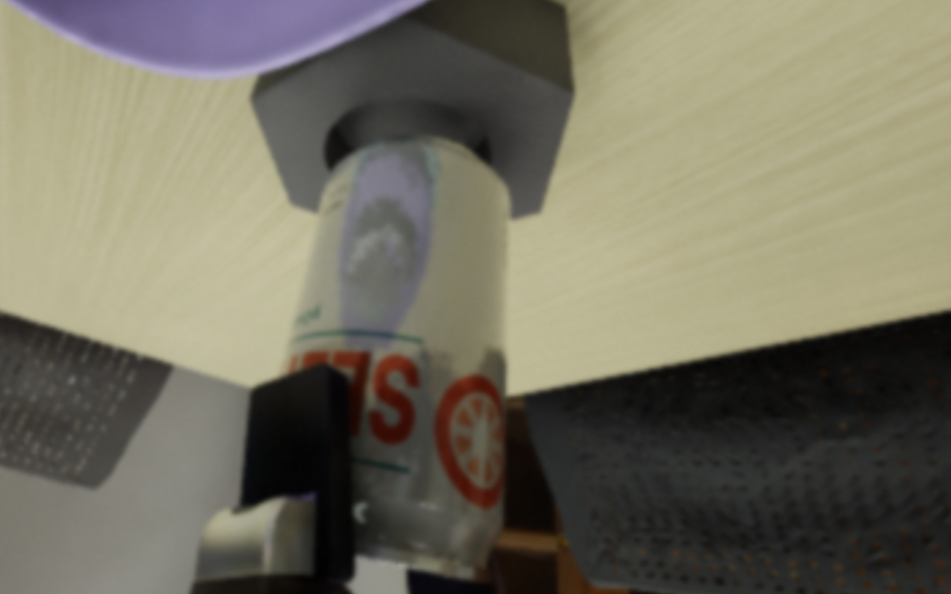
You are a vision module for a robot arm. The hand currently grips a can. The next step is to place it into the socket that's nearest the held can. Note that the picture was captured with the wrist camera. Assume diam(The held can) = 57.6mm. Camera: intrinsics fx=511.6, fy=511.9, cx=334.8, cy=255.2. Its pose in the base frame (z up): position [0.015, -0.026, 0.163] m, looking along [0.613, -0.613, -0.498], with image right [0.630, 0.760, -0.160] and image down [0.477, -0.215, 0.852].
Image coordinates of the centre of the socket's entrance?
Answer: [405, 161]
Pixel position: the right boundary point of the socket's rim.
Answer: [489, 169]
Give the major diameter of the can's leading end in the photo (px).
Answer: 149
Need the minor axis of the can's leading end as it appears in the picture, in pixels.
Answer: 93
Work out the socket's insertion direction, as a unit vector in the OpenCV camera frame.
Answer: [0.16, -0.85, 0.50]
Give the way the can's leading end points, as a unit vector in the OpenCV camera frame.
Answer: [0.18, -0.86, 0.48]
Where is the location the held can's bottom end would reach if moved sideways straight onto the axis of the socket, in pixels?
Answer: [400, 197]
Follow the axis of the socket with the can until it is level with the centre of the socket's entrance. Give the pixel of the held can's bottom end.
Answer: [420, 147]
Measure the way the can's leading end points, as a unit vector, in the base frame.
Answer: [0.01, 0.03, -1.00]
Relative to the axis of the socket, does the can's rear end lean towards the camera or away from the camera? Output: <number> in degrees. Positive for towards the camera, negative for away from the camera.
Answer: -1
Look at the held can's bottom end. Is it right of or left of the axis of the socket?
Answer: Right
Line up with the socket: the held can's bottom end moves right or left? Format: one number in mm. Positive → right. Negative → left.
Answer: -4.7
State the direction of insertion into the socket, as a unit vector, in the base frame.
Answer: [0.00, 0.00, -1.00]
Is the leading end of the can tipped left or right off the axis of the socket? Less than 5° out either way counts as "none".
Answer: none
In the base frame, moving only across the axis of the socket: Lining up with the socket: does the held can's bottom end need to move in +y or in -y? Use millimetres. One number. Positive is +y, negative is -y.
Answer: -8.5
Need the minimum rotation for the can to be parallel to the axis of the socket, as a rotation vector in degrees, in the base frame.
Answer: [-2, 0, 0]
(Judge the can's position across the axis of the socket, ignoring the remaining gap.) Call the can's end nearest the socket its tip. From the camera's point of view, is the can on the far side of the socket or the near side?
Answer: The near side
